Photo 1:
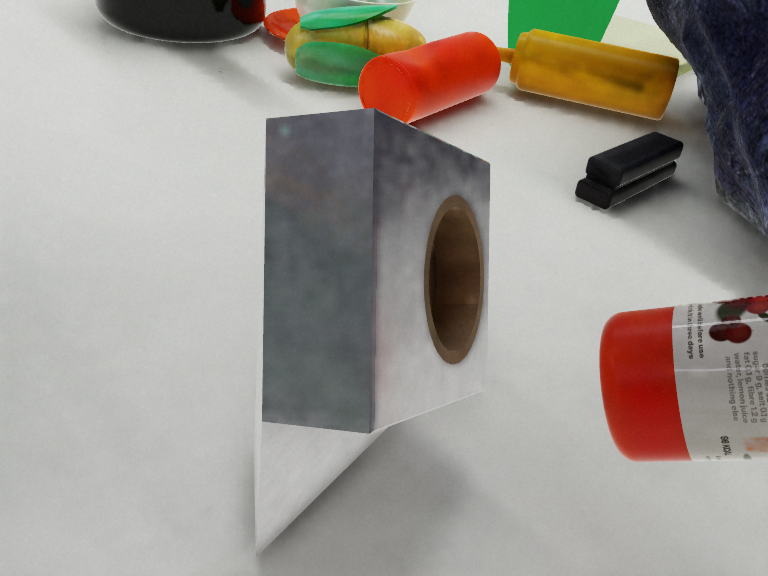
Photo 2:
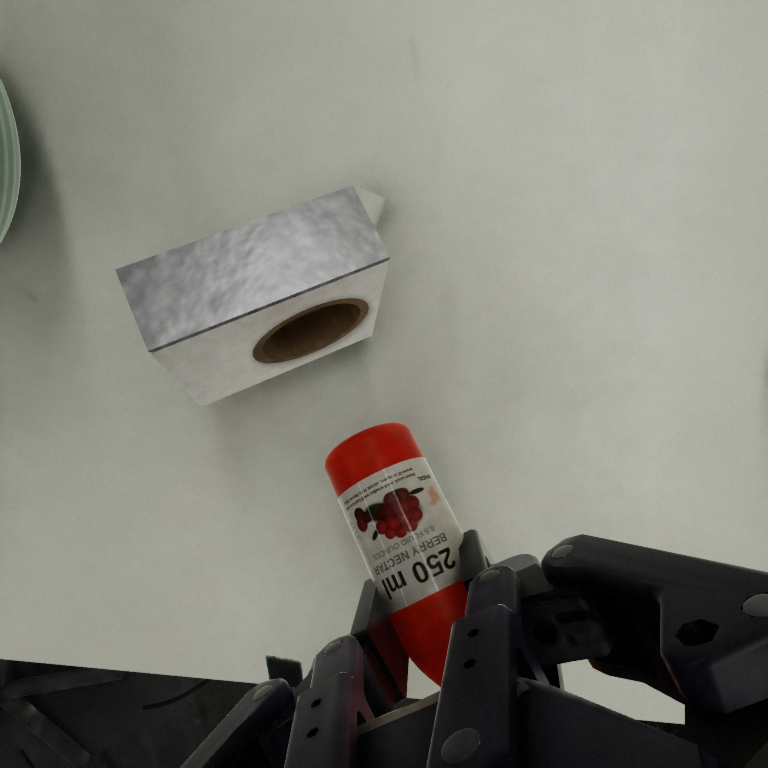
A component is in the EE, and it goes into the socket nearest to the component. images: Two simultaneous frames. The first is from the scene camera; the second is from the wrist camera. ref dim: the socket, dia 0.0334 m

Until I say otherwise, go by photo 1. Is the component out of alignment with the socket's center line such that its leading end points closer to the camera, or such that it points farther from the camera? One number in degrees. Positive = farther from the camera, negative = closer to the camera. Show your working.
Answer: If it were straight, the component would be seen about 81° from end-on
It's seen about 79° from end-on
Its back end leans 81 - 79 = 2° closer to the camera, so its leading end points farther from the camera
Answer: +2

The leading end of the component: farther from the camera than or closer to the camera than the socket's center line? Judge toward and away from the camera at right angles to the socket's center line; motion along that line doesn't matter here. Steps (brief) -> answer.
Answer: Photo 1: leading end at (613, 387), socket at (456, 279)
Photo 2: leading end at (364, 441), socket at (312, 332)
Let g be the gap along the axis, d the offset away from photo 1's camera, and s the offset downward in photo 1
s ≈ 22.5 mm
In photo 1 it looks 33.8 mm out along the axis: 0.94 g + 0.35 d - 0.02 s = 33.8
In photo 2 it looks 0.2 mm across the axis (right is positive): 0.98 d - 0.19 s = 0.2
Solving: g = 34.7 mm, d = 4.6 mm
Answer: Farther

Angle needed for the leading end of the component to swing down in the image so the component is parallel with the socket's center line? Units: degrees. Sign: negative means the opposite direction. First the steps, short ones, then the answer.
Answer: Leading end at (613, 387)
20 mm back along its center line: (713, 380)
If it were straight, that would be at (714, 394)
The difference has a component of 14.3 px up in the image
At about 4.93 px/mm, that's 14.3 / 4.93 = 2.9 mm
Its back end leans asin(2.9 / 20) = 8° that way, so its leading end points down in the image
Answer: -8
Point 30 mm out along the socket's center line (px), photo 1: (588, 281)
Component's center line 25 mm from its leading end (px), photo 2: (395, 508)
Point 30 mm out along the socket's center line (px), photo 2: (352, 418)
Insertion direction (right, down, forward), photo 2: [-0.43, -0.88, 0.20]
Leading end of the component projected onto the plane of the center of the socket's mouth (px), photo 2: (321, 351)
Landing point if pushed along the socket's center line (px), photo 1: (460, 376)
